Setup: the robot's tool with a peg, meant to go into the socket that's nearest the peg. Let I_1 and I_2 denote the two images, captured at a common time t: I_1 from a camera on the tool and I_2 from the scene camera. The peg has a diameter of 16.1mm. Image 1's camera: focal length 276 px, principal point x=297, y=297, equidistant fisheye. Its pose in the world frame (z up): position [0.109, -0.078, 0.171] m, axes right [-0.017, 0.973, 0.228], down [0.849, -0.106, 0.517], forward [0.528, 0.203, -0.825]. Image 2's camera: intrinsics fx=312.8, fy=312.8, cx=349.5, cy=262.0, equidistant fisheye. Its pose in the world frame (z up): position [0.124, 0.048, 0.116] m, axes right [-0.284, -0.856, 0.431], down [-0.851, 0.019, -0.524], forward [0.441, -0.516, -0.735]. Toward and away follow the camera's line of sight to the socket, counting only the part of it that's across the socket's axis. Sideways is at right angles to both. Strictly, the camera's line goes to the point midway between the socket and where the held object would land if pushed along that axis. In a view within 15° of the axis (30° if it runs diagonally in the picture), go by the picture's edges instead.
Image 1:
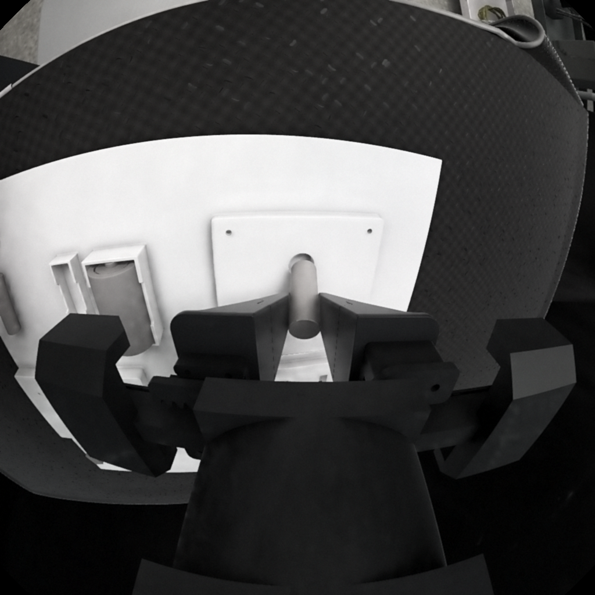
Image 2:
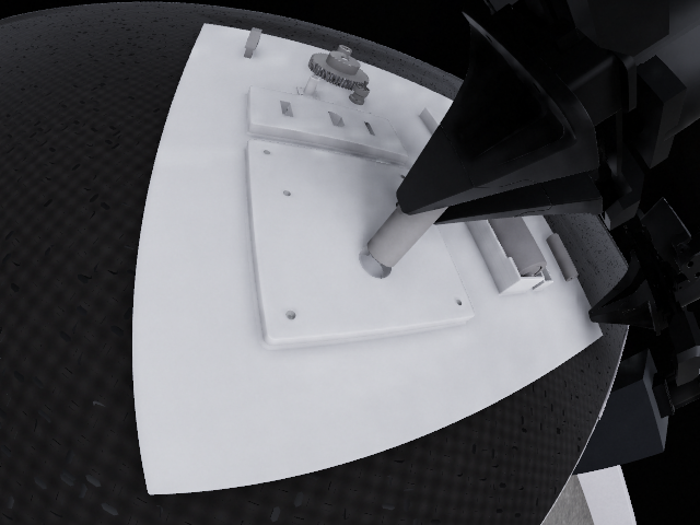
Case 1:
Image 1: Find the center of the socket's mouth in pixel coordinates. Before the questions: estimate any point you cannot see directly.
x=301, y=265

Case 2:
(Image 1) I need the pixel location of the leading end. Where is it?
x=303, y=270

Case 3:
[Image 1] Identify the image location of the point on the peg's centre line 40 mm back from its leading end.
x=304, y=316

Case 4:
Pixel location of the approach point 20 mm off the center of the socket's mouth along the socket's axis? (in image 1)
x=309, y=280

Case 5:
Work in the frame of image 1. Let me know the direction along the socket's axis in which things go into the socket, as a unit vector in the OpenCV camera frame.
[-0.23, -0.52, 0.82]

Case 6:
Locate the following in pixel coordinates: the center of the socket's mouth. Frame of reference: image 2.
x=375, y=261

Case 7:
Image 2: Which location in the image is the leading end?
x=380, y=254

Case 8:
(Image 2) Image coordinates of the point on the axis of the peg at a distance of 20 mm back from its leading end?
x=408, y=222

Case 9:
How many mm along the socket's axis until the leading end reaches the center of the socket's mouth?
5.4 mm

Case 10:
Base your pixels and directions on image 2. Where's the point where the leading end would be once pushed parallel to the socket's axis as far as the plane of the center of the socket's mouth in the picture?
x=375, y=260

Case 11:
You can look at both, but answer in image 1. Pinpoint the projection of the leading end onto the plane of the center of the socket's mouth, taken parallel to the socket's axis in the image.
x=301, y=266

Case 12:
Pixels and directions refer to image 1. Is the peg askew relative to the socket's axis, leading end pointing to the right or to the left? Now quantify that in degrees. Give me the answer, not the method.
Right, 17°

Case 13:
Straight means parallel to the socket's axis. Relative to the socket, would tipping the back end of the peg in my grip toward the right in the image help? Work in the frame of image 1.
Yes

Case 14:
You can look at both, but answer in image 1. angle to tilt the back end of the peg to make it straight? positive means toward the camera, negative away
+4°

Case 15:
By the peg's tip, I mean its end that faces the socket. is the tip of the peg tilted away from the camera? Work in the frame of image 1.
no
